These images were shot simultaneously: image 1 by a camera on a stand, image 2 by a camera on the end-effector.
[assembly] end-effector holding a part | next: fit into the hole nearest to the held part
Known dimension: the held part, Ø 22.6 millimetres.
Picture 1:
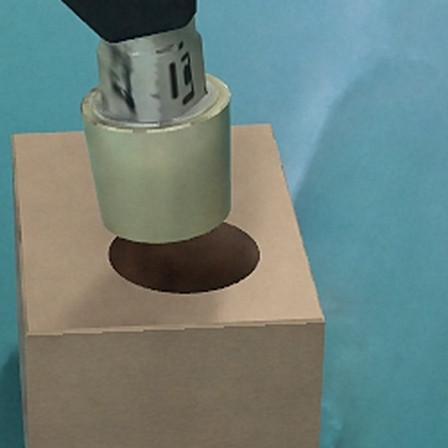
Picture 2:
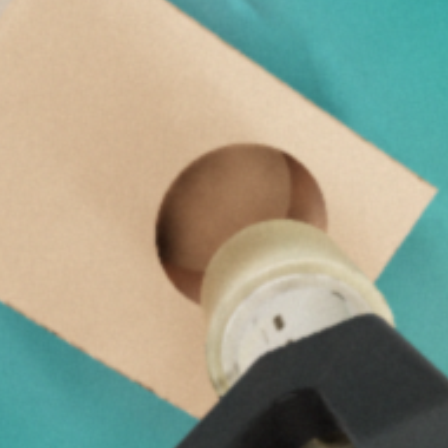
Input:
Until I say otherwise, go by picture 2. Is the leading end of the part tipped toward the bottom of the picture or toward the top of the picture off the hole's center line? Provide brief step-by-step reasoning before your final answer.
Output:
Leading end at (277, 292)
10 mm back along its center line: (289, 320)
If it were straight, that would be at (297, 317)
The difference has a component of 2.8 px toward the bottom of the picture
At about 7.66 px/mm, that's 2.8 / 7.66 = 0.4 mm
Its back end leans asin(0.4 / 10) = 2° that way, so its leading end points toward the top of the picture
Answer: up
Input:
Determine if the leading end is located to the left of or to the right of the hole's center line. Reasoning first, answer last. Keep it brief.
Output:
Leading end at (277, 292), hole at (242, 229)
Gap along the axis ≈ 10.5 mm
Pushed straight in, it lands at (258, 268)
Its miss has a component of 14.7 px to the right
Scale that way ≈ 7.27 px/mm
Offset = 14.7 / 7.27 = 2.0 mm
Answer: right
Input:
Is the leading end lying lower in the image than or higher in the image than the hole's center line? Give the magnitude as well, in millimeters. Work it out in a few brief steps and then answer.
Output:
Leading end at (277, 292), hole at (242, 229)
Gap along the axis ≈ 10.5 mm
Pushed straight in, it lands at (258, 268)
Its miss has a component of 40.1 px toward the bottom of the picture
Scale that way ≈ 7.07 px/mm
Offset = 40.1 / 7.07 = 5.7 mm
Answer: 5.7 mm lower
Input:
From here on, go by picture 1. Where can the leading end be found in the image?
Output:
(166, 213)
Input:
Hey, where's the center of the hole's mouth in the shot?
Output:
(184, 253)
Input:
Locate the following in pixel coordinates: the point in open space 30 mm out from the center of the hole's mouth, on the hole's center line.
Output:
(185, 84)
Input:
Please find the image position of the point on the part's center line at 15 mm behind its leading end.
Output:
(157, 125)
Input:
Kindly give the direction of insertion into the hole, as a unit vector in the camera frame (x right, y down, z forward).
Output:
[0.01, 0.86, 0.51]
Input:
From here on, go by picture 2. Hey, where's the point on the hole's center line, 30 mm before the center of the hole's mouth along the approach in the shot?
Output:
(300, 299)
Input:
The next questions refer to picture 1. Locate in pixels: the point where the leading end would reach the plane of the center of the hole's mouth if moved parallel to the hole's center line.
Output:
(165, 271)
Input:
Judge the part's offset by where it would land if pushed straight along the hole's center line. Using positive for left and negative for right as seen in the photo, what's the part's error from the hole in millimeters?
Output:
+2.8 mm
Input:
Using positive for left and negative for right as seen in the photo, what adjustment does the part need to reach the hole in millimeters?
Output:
-2.8 mm
